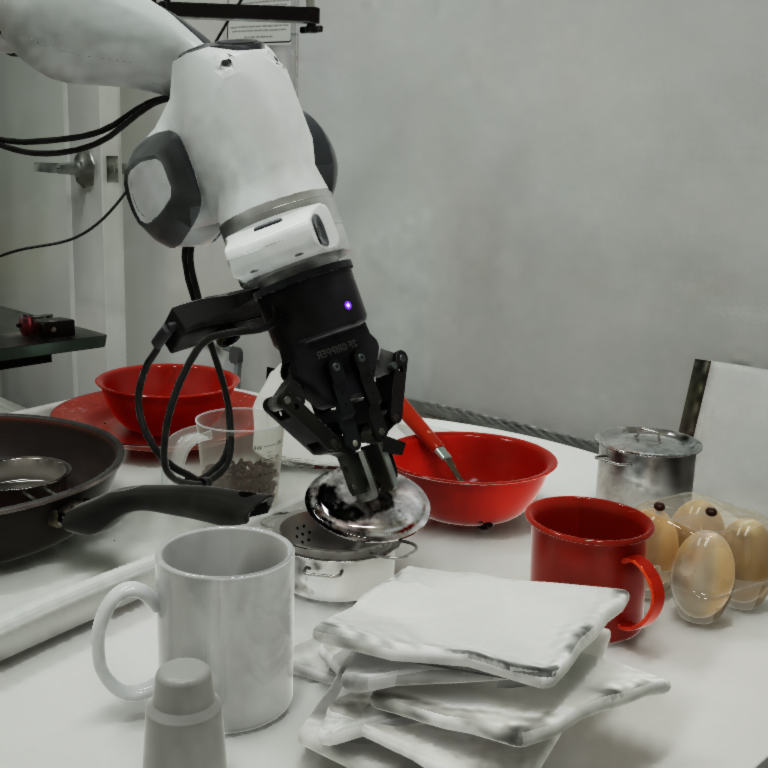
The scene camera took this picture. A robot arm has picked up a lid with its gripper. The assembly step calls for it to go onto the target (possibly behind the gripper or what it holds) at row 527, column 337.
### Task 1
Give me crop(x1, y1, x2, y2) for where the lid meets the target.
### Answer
crop(160, 408, 520, 768)
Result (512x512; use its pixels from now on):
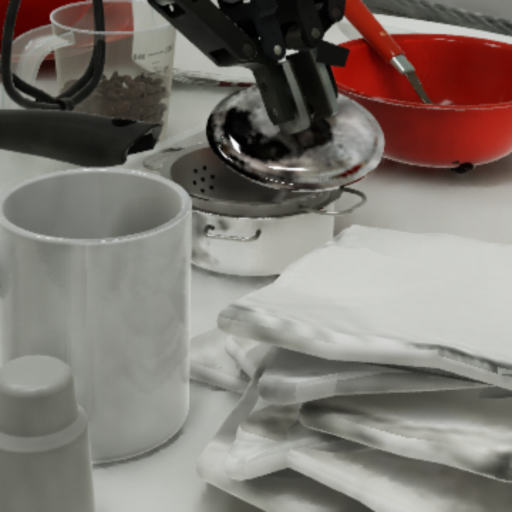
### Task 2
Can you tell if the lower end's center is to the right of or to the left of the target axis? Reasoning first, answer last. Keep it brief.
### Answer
Lower end at [295, 135], target at [252, 169]
Gap along the axis ≈ 22.1 mm
Pushed straight on, it lands at [294, 173]
Its miss has a component of 42.6 px to the right
Scale that way ≈ 1.83 px/mm
Offset = 42.6 / 1.83 = 23.3 mm
Answer: Right
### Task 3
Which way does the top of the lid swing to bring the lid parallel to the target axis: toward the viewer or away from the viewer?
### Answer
Away
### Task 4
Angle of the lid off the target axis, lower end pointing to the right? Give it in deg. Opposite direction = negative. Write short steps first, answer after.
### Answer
Lower end at [295, 135]
10 mm back along its center line: [297, 120]
If it were straight, that would be at [296, 117]
The difference has a component of 1.4 px to the right
At about 1.86 px/mm, that's 1.4 / 1.86 = 0.8 mm
Its top leans asin(0.8 / 10) = 5° that way, so its lower end points to the left
Answer: -5
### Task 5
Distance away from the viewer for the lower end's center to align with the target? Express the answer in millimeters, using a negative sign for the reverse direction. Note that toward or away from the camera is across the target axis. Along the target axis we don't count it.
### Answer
5.6
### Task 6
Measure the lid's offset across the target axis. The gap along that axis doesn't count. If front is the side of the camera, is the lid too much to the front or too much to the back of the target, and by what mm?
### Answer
Too much to the front, 5.6 mm.
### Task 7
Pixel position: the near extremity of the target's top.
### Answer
[249, 204]
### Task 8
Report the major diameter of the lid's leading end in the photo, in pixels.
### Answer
179
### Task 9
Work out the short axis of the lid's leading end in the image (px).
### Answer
107
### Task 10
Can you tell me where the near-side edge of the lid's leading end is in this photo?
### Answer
[293, 191]
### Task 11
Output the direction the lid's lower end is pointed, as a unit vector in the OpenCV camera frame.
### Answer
[-0.11, 0.86, 0.49]
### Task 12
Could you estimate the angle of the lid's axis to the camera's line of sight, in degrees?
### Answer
54
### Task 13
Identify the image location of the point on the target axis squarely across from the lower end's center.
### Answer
[252, 131]
